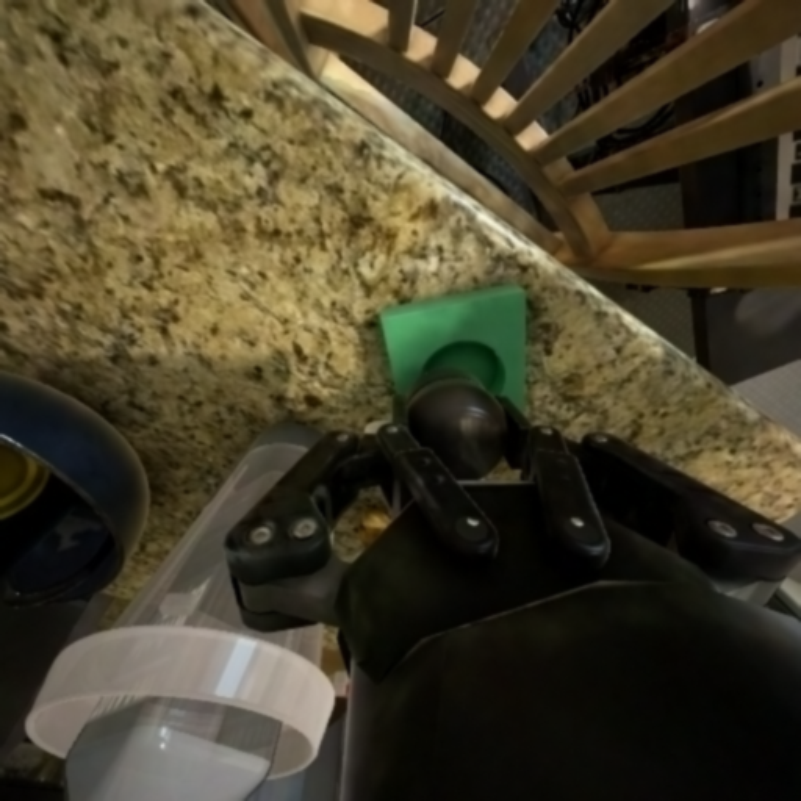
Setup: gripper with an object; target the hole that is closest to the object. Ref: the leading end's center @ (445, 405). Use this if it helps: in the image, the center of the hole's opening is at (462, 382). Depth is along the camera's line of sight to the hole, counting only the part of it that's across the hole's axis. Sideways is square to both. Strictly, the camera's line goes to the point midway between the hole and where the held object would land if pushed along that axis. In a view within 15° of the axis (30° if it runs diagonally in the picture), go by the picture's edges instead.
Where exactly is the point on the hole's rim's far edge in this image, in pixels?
(473, 416)
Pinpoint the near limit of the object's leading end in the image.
(431, 369)
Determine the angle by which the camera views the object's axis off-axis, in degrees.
31 deg
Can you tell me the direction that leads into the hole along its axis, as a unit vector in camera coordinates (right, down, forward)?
[-0.02, -0.49, 0.87]
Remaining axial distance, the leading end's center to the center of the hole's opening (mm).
21 mm
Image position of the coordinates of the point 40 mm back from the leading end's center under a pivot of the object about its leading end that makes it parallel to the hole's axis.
(457, 449)
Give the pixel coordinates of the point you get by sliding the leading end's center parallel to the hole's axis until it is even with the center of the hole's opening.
(440, 388)
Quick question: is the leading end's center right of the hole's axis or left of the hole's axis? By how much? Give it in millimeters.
Left, 14 mm
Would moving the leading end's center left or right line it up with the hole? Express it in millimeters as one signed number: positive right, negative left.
14
